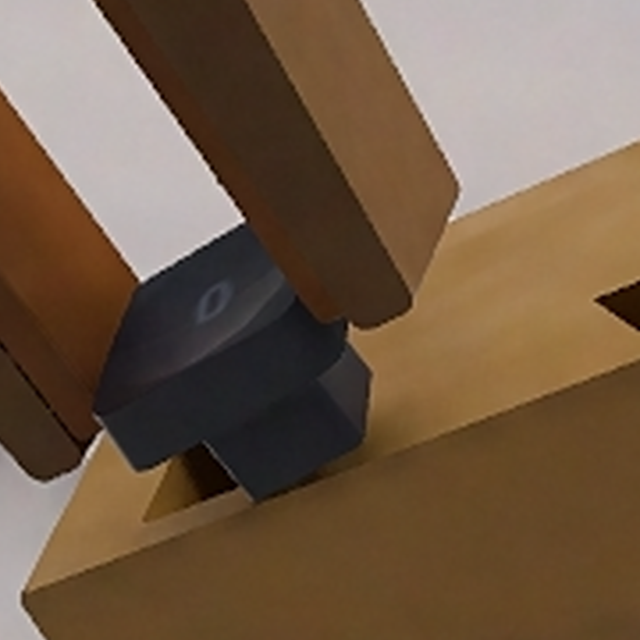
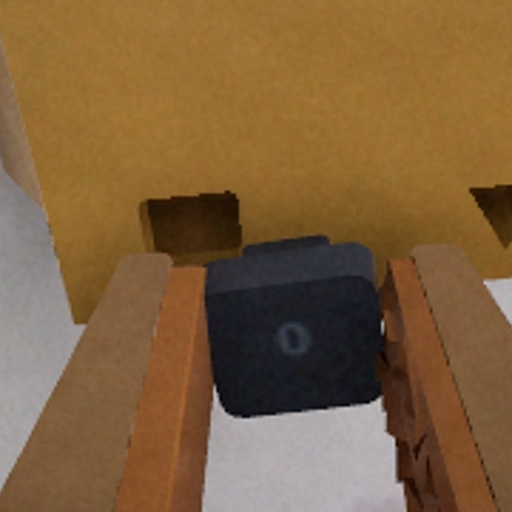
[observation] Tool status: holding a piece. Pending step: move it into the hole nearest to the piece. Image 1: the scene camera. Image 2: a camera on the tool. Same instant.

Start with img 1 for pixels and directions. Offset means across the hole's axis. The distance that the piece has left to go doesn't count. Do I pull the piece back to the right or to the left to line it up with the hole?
left
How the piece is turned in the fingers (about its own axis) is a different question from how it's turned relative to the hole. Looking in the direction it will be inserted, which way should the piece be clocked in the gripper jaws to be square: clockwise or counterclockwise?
Clockwise
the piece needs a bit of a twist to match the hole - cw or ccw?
cw
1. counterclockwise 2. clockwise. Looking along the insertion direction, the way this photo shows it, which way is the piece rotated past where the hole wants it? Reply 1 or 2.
1
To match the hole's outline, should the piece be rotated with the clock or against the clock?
with
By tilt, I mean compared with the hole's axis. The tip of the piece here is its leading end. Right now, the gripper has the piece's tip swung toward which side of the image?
Right
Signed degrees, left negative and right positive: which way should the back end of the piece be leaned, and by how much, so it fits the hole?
+7°
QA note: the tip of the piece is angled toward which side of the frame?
Right
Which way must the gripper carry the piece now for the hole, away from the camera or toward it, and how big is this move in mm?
Away from the camera, 8.0 mm.
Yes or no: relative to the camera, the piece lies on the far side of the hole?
No
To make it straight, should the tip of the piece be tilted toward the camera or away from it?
The tip should be tilted 4° toward the camera.
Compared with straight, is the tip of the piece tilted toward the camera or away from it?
The tip is tilted 4° away from the camera.
